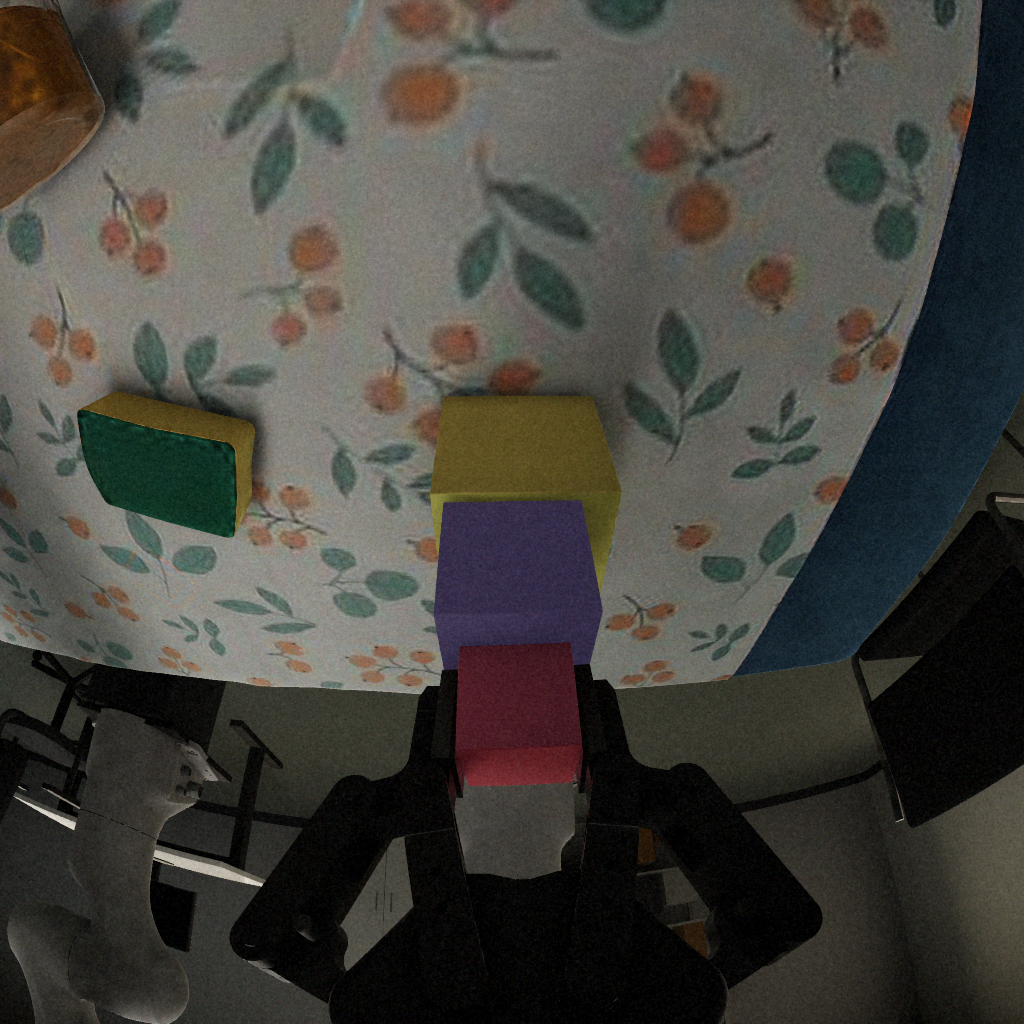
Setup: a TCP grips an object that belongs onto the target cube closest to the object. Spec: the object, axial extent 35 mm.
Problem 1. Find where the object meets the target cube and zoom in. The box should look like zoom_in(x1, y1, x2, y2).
zoom_in(400, 550, 680, 830)
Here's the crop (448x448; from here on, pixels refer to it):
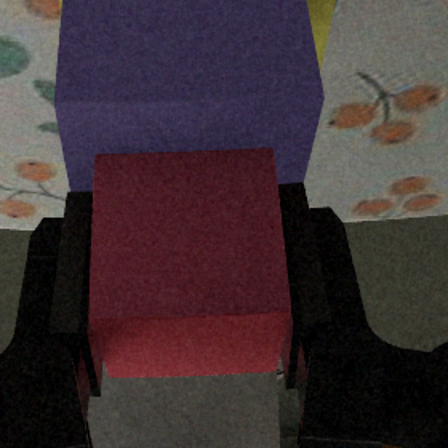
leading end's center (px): (185, 194)
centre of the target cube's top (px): (187, 173)
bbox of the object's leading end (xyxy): [94, 146, 273, 234]
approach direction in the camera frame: [-0.03, -0.68, 0.74]
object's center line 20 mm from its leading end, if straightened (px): (189, 281)
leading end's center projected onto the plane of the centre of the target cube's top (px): (185, 184)
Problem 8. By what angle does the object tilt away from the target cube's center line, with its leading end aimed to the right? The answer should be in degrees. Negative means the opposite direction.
0
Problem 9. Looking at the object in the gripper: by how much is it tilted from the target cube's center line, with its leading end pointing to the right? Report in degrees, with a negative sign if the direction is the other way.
0
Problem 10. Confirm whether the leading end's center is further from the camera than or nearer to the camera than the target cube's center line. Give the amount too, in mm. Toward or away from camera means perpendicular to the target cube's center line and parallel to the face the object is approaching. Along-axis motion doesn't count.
further, 4.4 mm
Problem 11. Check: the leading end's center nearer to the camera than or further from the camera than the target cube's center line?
further
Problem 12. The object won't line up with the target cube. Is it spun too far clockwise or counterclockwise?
It's spun 2° too far counterclockwise.
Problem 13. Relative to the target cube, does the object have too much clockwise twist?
No.
